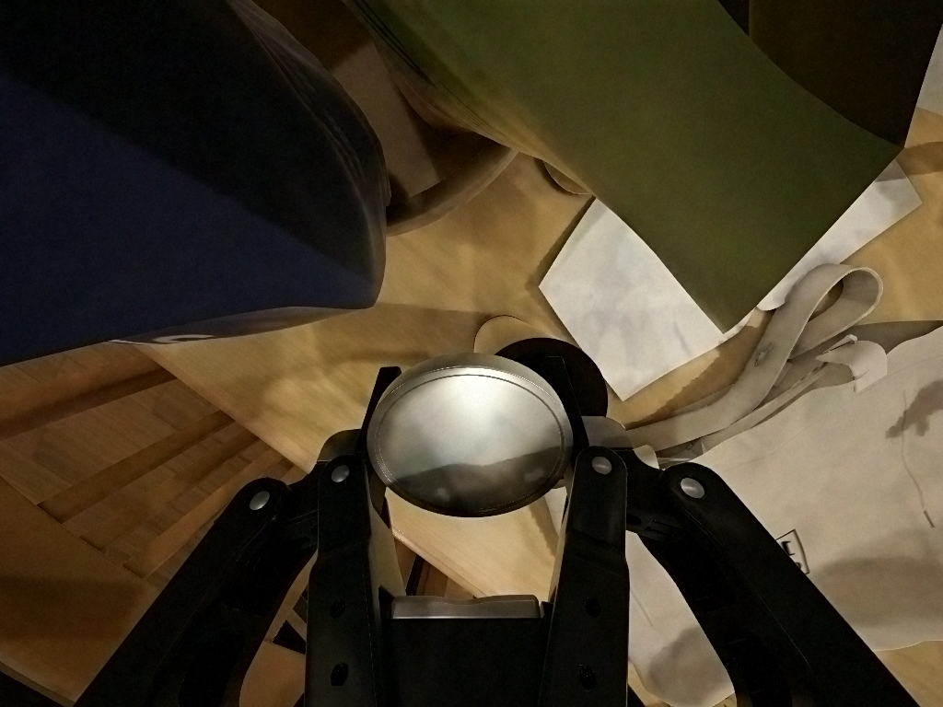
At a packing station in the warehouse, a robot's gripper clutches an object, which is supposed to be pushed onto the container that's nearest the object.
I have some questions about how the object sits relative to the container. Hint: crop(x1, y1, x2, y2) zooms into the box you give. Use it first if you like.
crop(260, 297, 670, 707)
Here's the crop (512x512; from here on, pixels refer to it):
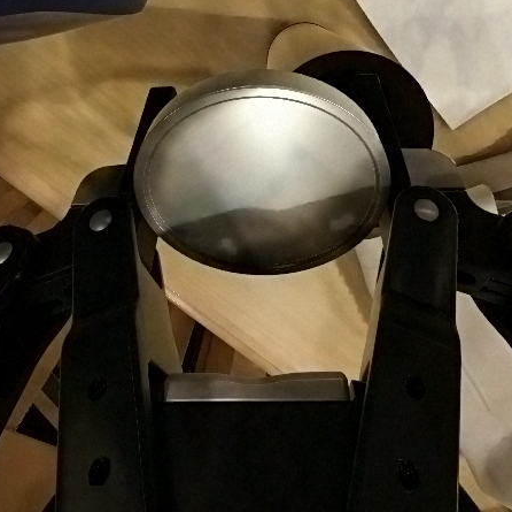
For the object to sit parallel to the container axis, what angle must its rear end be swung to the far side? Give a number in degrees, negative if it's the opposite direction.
-17.8
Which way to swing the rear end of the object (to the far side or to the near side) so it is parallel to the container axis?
Near side
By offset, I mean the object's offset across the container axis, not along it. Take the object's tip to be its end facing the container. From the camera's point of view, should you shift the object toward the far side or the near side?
The far side
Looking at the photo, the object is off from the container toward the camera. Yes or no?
Yes
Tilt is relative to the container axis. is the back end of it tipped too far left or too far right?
left
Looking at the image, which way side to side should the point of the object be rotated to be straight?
Left
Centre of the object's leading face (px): (262, 173)
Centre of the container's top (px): (347, 135)
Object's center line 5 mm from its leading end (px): (261, 189)
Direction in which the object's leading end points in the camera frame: [0.01, -0.47, 0.88]
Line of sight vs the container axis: 22.5 deg
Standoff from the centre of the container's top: 31.2 mm
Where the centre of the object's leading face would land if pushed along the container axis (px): (264, 130)
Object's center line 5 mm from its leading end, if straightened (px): (261, 183)
